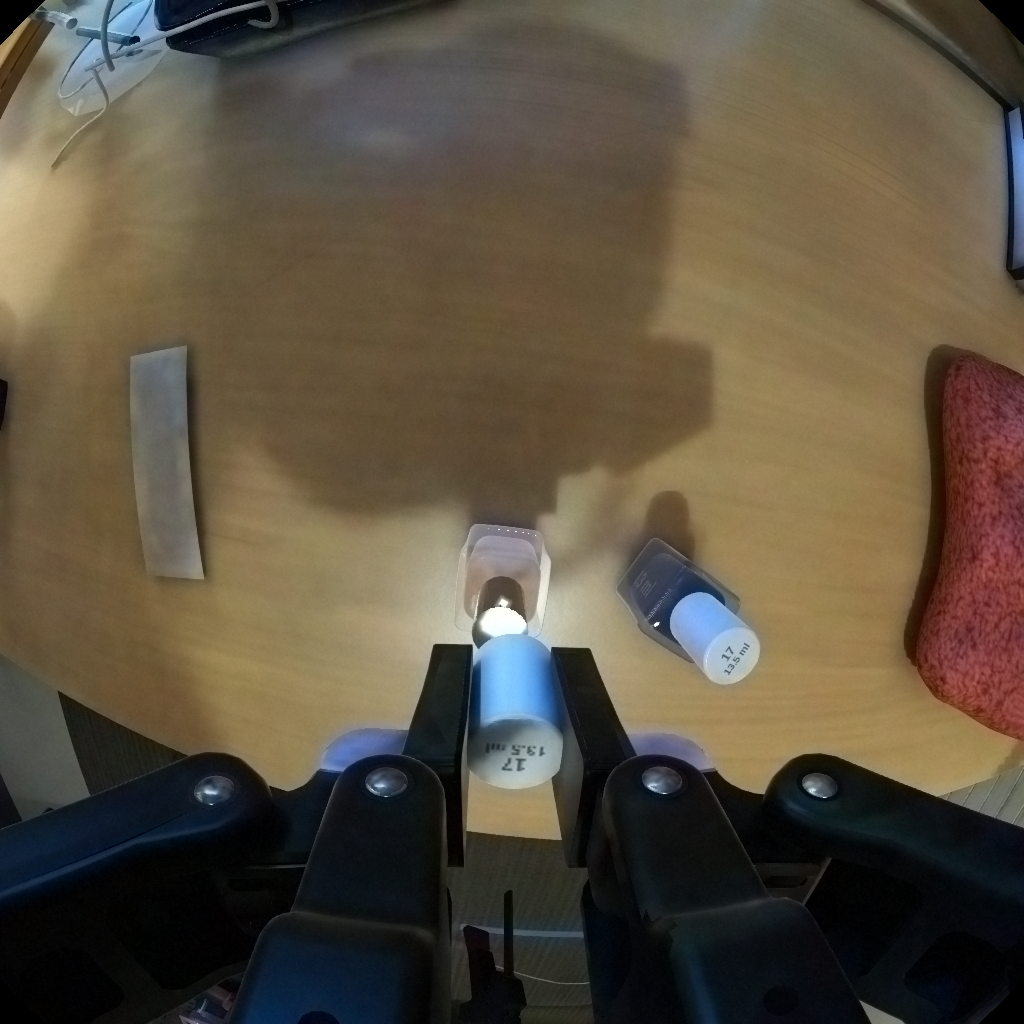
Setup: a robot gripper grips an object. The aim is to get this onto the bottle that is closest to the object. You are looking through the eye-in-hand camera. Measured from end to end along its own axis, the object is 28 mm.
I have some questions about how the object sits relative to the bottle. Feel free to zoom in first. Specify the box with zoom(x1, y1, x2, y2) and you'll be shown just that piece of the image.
zoom(430, 570, 650, 790)
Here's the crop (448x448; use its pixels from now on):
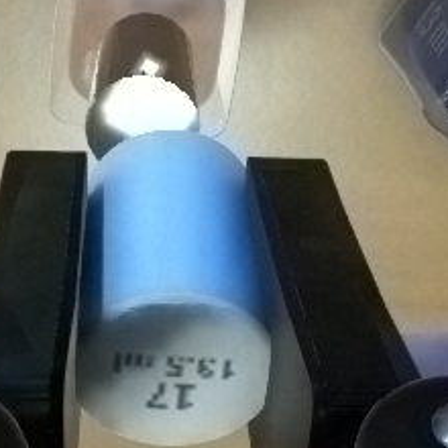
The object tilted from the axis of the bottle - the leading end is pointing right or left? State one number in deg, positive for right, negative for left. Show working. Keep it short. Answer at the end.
Leading end at [169, 202]
20 mm back along its center line: [172, 320]
If it were straight, that would be at [171, 310]
The difference has a component of 0.8 px right
At about 12.0 px/mm, that's 0.8 / 12.0 = 0.1 mm
Its rear end leans asin(0.1 / 20) = 0° that way
Answer: 0
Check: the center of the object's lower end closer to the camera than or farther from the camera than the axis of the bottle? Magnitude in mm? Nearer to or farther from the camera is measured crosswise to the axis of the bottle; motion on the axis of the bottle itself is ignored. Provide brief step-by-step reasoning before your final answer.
Leading end at [169, 202], bottle at [142, 129]
Gap along the axis ≈ 13.6 mm
Pushed straight on, it lands at [168, 147]
Its miss has a component of 17.9 px farther from the camera
Scale that way ≈ 7.9 px/mm
Offset = 17.9 / 7.9 = 2.3 mm
Answer: 2.3 mm farther
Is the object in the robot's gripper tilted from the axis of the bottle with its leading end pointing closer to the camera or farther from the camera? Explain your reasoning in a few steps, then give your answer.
If it were straight, the object would be seen about 28° from end-on
It's seen about 31° from end-on
Its rear end leans 31 - 28 = 3° farther from the camera, so its leading end points closer to the camera
Answer: closer
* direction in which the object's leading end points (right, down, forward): [-0.01, -0.21, 0.98]
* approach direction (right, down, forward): [-0.01, -0.15, 0.99]
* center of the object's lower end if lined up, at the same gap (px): [140, 182]
